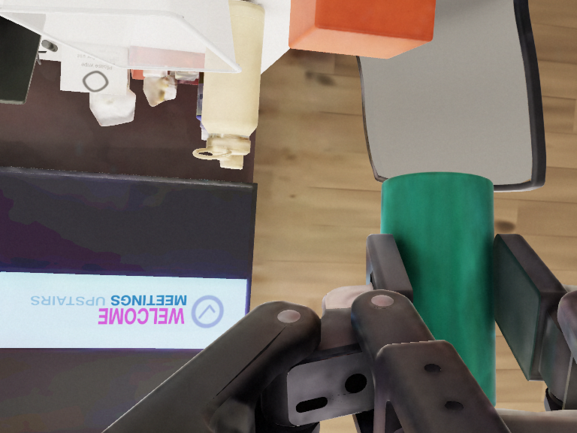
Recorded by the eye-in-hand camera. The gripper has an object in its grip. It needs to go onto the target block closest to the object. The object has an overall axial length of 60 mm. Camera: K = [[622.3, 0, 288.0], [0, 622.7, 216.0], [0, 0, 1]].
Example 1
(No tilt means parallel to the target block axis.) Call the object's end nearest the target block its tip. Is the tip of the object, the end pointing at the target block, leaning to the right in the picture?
No
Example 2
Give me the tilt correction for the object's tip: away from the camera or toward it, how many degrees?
Toward the camera, 13°
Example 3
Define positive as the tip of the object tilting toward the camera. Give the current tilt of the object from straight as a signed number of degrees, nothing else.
-13
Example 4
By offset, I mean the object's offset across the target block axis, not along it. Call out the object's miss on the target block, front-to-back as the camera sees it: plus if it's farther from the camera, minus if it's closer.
+16.4 mm
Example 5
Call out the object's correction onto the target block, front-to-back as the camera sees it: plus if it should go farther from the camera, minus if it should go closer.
-16.4 mm
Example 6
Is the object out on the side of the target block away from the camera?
Yes
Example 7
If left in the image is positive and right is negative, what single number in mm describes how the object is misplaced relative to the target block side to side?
-24.2 mm
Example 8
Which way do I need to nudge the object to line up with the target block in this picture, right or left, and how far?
Left, 24.2 mm
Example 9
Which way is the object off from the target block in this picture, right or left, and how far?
Right, 24.2 mm
